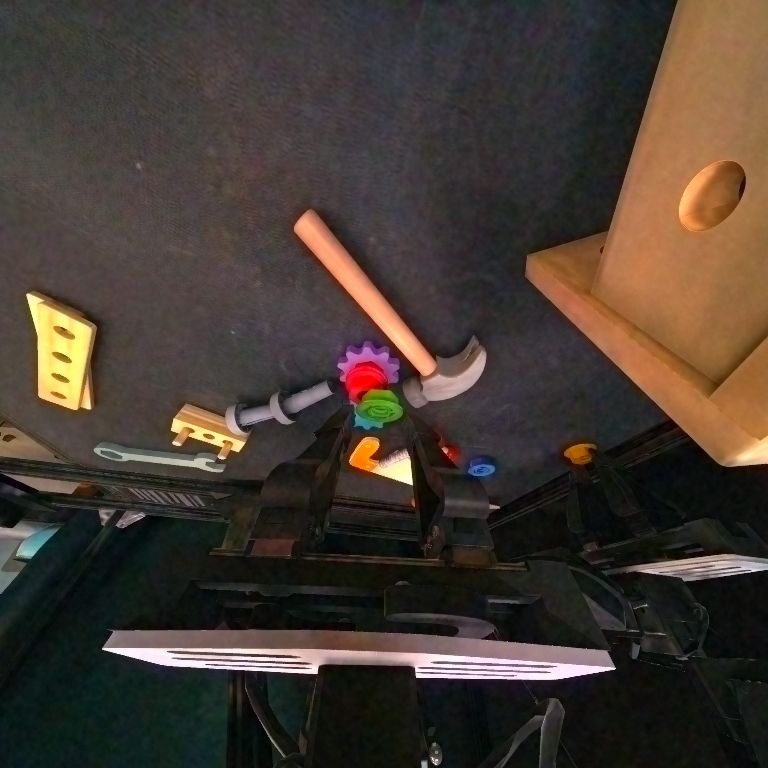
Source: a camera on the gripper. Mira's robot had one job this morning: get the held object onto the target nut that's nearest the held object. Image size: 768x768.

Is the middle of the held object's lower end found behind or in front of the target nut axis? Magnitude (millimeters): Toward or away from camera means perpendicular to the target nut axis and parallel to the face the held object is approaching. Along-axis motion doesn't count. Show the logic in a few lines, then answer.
Leading end at [380, 397], target nut at [365, 396]
Gap along the axis ≈ 4.1 mm
Pushed straight on, it lands at [380, 393]
Its miss has a component of 4.4 px toward the viewer
Scale that way ≈ 0.86 px/mm
Offset = 4.4 / 0.86 = 5.1 mm
Answer: In front, 5.1 mm

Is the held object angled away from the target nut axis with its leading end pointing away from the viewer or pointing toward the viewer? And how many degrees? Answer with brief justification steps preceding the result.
Leading end at [380, 397]
10 mm back along its center line: [379, 409]
If it were straight, that would be at [379, 408]
The difference has a component of 1.7 px away from the viewer
At about 0.86 px/mm, that's 1.7 / 0.86 = 2.0 mm
Its tail end leans asin(2.0 / 10) = 12° that way, so its leading end points toward the viewer
Answer: Toward, 12°
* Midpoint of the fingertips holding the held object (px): [379, 408]
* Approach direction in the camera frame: [0.03, -0.71, 0.71]
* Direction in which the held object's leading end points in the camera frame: [0.04, -0.83, 0.55]
